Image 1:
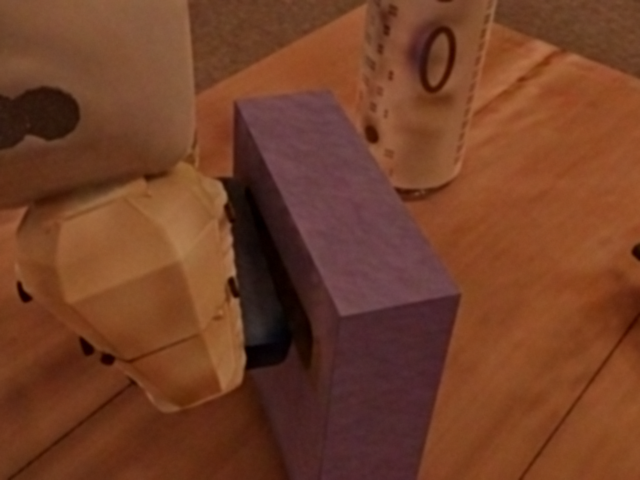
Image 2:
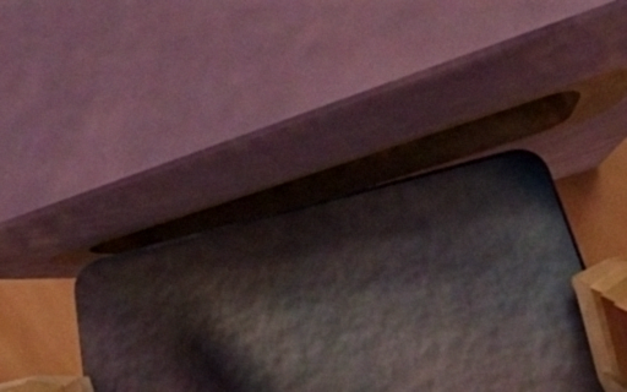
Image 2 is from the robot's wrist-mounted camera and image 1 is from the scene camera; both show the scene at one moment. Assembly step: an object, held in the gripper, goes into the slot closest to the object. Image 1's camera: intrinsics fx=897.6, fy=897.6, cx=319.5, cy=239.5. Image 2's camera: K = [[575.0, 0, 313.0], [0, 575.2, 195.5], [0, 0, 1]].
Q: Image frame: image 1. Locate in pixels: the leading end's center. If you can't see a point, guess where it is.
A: x=263, y=264
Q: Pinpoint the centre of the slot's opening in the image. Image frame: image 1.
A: x=275, y=272
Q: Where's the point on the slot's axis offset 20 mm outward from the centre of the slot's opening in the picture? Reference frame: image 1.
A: x=222, y=281
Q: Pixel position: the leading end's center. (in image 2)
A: x=303, y=212
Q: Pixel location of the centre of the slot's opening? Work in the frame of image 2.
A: x=321, y=188
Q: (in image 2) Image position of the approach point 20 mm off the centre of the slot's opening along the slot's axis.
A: x=351, y=301
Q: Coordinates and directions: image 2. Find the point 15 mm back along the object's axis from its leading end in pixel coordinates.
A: x=323, y=297
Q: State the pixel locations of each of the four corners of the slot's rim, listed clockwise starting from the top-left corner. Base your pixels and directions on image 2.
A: x=74, y=252, x=587, y=82, x=566, y=124, x=150, y=255
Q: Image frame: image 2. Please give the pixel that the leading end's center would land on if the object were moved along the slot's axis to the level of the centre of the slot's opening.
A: x=298, y=194
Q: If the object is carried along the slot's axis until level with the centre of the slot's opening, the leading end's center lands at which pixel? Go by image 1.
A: x=272, y=263
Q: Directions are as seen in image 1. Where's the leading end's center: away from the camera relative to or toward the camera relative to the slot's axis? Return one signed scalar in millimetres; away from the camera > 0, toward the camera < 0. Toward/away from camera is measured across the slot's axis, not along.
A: 2
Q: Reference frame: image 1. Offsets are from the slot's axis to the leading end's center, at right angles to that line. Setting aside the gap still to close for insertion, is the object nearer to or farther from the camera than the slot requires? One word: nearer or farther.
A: farther
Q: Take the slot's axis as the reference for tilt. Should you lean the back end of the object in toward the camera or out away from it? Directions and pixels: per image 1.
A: away
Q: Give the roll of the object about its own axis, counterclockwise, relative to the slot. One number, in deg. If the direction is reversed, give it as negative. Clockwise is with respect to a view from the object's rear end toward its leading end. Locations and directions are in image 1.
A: -11
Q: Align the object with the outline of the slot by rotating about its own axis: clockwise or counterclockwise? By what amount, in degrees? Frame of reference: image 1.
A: Counterclockwise, 11°
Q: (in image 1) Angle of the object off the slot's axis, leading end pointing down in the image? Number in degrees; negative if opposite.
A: 3
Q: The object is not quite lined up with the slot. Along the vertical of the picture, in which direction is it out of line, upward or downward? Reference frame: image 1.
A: Upward
